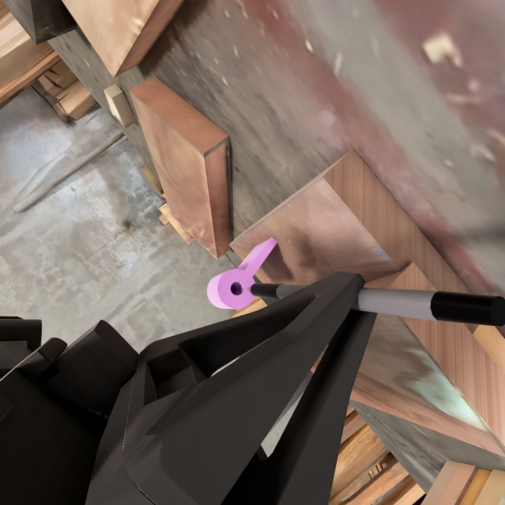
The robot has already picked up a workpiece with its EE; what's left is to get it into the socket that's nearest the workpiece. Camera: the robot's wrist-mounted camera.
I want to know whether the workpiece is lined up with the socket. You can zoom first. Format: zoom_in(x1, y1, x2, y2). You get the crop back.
zoom_in(200, 230, 300, 330)
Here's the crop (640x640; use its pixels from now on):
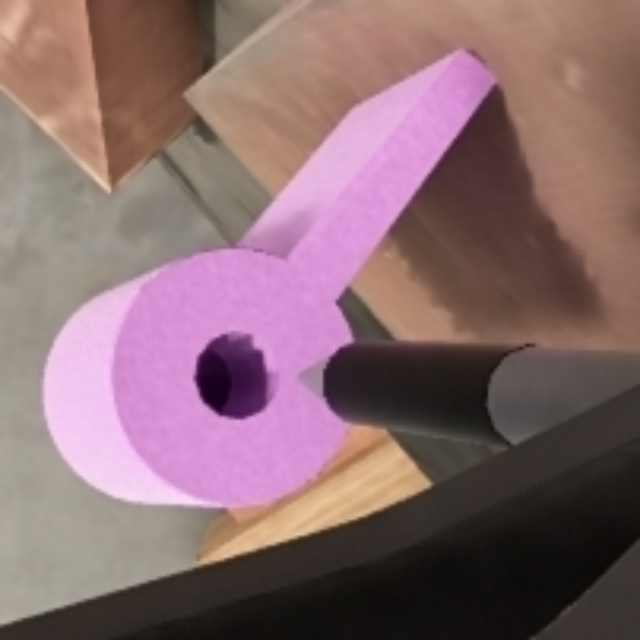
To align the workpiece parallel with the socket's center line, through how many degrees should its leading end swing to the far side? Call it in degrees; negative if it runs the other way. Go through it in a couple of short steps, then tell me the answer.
Leading end at (301, 377)
50 mm back along its center line: (566, 401)
If it were straight, that would be at (504, 343)
The difference has a component of 52.5 px to the far side
At about 12.95 px/mm, that's 52.5 / 12.95 = 4.1 mm
Its rear end leans asin(4.1 / 50) = 5° that way, so its leading end points to the near side
Answer: 5
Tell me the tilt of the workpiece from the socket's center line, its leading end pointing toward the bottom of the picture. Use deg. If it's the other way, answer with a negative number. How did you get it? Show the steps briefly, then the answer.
Leading end at (301, 377)
50 mm back along its center line: (566, 401)
If it were straight, that would be at (504, 343)
The difference has a component of 67.8 px toward the bottom of the picture
At about 14.11 px/mm, that's 67.8 / 14.11 = 4.8 mm
Its rear end leans asin(4.8 / 50) = 6° that way, so its leading end points toward the top of the picture
Answer: -6
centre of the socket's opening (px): (237, 375)
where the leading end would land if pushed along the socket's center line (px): (247, 386)
